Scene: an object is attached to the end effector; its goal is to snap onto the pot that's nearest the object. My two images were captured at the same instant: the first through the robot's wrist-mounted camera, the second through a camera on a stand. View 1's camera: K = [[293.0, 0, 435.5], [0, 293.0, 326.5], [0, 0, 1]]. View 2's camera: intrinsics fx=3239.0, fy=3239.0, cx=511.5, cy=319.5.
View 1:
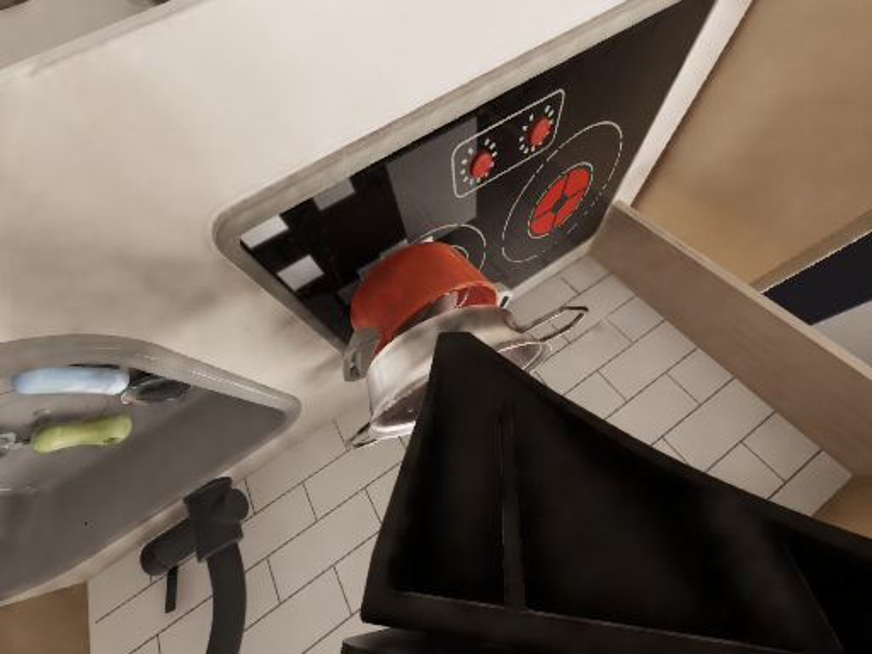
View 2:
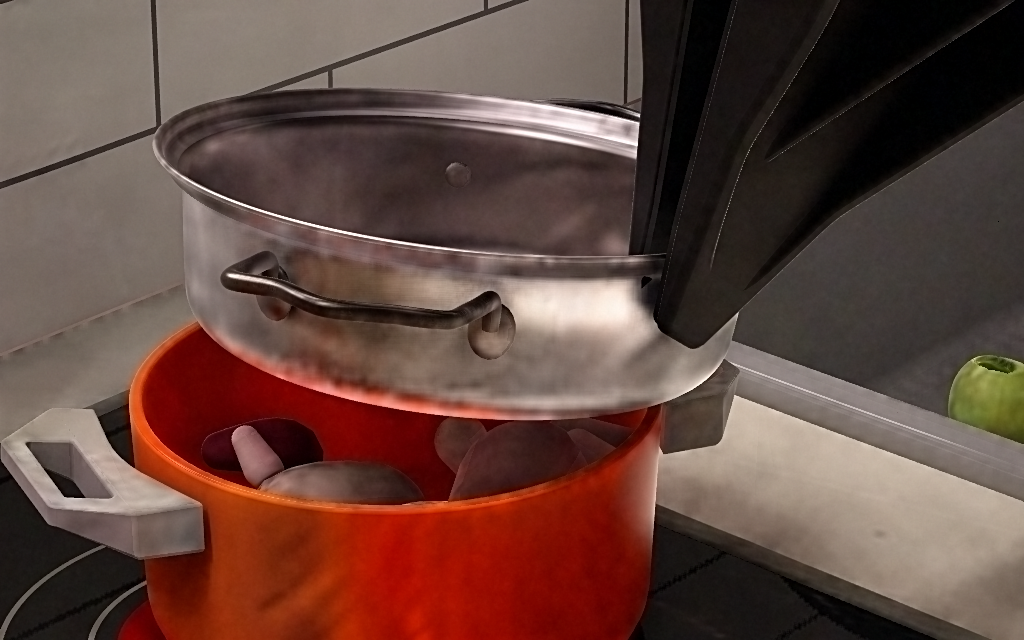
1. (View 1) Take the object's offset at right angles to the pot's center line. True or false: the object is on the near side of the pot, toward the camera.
True

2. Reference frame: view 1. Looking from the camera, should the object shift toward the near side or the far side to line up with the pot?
Far side

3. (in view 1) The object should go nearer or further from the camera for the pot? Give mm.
Further, 7.9 mm.

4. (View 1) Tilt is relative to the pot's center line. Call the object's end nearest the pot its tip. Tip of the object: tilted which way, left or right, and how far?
10° to the right

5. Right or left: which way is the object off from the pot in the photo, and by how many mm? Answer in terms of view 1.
Left, 4.2 mm

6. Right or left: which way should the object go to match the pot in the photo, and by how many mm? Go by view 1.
Right, 4.2 mm
